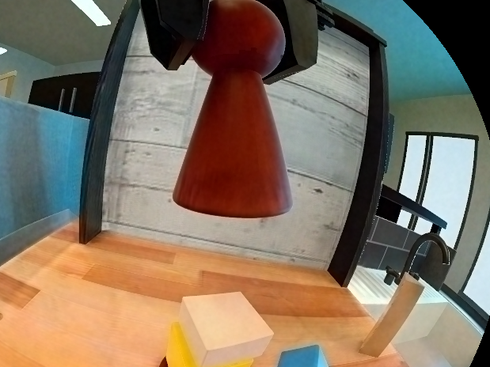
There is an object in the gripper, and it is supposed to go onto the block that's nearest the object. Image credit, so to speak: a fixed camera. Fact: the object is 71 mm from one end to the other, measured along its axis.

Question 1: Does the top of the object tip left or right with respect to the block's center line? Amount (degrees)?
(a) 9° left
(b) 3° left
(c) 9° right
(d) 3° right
a
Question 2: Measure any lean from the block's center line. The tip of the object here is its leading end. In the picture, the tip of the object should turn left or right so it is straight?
left
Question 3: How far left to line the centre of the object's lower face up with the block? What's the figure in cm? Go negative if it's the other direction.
-0.9
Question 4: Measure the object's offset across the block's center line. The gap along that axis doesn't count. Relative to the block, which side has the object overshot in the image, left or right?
Left
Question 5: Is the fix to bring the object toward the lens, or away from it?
Toward the lens, 4 mm.
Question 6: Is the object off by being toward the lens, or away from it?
Away from the lens, 4 mm.
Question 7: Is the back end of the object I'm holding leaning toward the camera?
Yes.
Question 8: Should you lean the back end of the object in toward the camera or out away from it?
away
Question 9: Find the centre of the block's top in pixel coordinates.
[227, 315]
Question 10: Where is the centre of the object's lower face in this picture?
[232, 200]
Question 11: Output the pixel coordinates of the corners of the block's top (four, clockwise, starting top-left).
[181, 295], [240, 290], [275, 333], [206, 350]
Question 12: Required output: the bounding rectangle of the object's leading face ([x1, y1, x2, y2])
[172, 188, 292, 220]
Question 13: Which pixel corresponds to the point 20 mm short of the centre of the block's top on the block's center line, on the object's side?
[242, 272]
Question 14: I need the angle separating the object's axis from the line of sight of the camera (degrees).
76°
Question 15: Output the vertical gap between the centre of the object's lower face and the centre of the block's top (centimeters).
4.2 cm
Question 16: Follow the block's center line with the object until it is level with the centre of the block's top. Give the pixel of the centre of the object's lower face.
[207, 302]
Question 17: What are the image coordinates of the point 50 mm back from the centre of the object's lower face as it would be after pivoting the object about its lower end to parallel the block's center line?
[258, 58]
